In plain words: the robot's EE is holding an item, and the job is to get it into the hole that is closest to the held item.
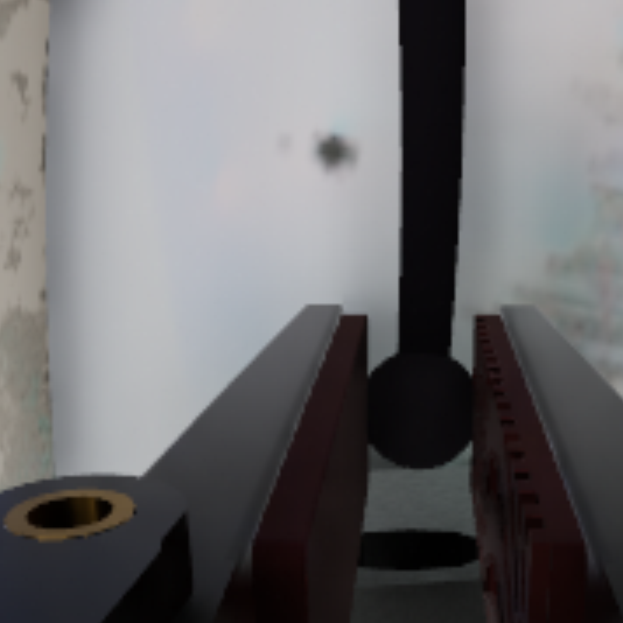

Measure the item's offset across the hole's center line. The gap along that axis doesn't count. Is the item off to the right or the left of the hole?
It's off to the right.

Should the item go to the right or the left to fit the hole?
It should go to the left.

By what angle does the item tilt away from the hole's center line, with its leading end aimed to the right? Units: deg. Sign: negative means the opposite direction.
-1
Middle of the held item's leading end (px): (420, 469)
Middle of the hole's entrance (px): (409, 549)
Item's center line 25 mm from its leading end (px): (420, 259)
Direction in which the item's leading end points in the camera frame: [-0.01, 0.95, 0.31]
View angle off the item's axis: 75 deg
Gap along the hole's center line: 9 mm
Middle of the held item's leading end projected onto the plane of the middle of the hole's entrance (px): (421, 544)
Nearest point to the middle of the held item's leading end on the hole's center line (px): (407, 473)
